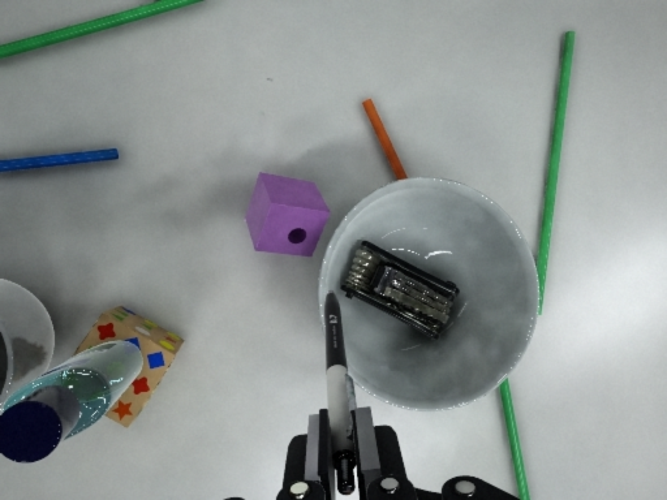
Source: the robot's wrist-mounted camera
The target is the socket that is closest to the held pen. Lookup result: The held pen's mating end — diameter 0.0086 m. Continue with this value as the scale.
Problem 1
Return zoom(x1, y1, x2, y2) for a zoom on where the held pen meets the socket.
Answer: zoom(230, 160, 400, 330)
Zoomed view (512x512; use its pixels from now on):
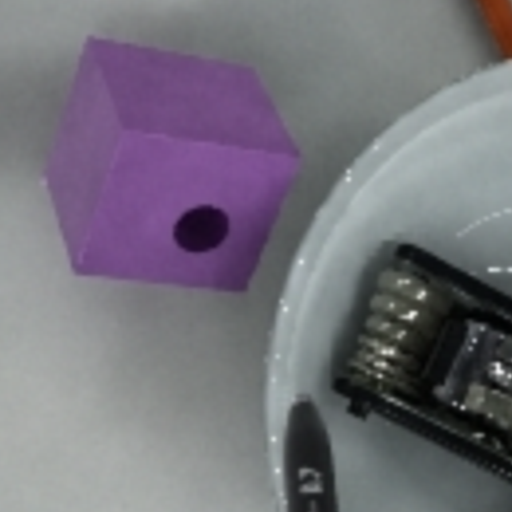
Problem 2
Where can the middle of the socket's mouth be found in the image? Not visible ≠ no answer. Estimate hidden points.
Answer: (201, 229)
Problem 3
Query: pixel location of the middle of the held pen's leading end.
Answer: (302, 400)
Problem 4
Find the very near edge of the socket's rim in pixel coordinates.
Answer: (192, 208)
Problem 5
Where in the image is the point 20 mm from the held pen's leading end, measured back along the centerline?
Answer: (306, 450)
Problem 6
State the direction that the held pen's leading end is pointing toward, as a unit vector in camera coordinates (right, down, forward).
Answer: [-0.04, -0.36, 0.93]
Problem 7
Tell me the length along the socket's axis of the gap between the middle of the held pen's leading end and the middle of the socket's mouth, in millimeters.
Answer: 56.9 mm
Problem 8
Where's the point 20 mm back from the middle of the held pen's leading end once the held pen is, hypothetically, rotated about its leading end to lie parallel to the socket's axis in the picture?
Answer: (336, 475)
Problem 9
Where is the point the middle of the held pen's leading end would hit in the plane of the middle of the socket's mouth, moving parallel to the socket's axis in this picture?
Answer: (224, 223)
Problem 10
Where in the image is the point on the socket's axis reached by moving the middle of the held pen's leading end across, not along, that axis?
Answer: (276, 407)
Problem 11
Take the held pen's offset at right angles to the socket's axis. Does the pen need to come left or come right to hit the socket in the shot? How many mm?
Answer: Left, 5.1 mm
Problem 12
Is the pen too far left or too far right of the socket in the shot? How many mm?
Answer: Right, 5.1 mm
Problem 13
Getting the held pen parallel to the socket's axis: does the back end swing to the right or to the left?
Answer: Right
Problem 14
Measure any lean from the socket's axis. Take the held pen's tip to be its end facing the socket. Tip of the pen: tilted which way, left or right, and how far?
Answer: 9° to the right
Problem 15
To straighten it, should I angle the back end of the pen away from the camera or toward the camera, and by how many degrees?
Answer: Away from the camera, 22 degrees
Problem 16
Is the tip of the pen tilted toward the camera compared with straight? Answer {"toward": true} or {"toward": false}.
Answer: {"toward": false}
